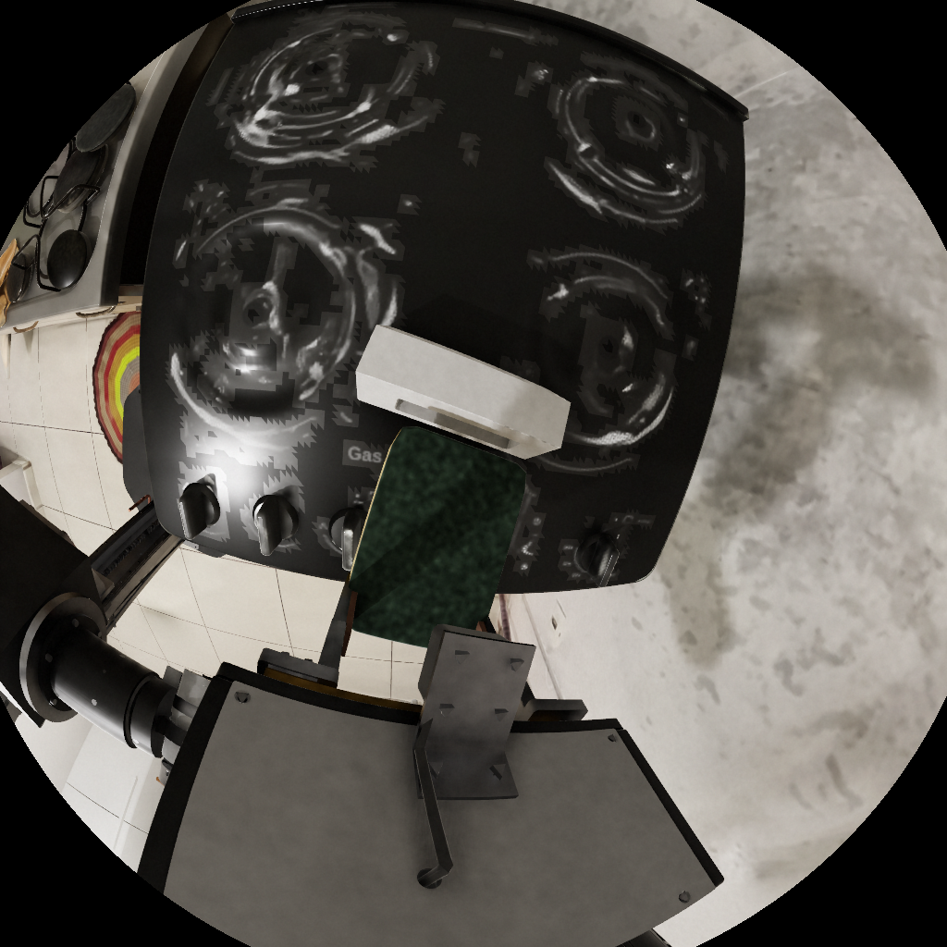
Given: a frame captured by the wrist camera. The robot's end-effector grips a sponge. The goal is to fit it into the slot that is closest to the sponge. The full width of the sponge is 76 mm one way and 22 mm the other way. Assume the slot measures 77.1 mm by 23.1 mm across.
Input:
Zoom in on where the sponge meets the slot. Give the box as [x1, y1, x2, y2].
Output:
[300, 290, 760, 750]
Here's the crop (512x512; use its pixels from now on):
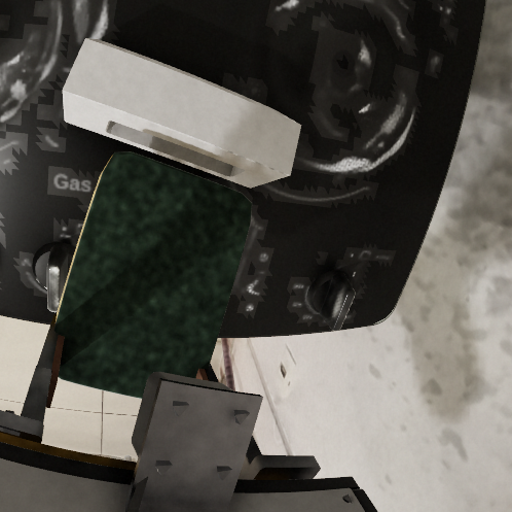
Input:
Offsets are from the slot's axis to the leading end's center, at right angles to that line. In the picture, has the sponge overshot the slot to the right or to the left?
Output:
It has overshot to the right.
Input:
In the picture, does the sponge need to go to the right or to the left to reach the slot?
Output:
It needs to go to the left.
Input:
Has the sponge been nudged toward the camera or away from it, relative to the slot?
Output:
Toward it
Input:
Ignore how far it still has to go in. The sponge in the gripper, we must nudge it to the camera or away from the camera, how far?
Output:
Away from the camera, 15 mm.
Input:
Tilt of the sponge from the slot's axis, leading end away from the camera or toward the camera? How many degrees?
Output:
1° toward
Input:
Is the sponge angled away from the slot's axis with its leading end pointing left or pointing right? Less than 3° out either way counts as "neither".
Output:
neither
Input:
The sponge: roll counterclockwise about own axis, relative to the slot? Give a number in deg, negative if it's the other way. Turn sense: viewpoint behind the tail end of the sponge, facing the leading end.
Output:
-1
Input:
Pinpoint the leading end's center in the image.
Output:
(183, 174)
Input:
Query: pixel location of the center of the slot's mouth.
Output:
(174, 150)
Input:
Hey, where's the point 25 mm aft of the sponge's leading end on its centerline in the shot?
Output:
(168, 222)
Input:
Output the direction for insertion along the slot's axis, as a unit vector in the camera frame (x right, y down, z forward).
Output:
[0.28, -0.94, 0.18]
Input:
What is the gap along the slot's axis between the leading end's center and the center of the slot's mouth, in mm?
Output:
15
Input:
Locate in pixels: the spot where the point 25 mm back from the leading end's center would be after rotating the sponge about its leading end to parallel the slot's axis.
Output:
(168, 222)
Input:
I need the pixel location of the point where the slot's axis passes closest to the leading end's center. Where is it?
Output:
(166, 176)
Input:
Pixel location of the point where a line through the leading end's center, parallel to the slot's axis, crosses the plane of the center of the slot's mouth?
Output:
(191, 146)
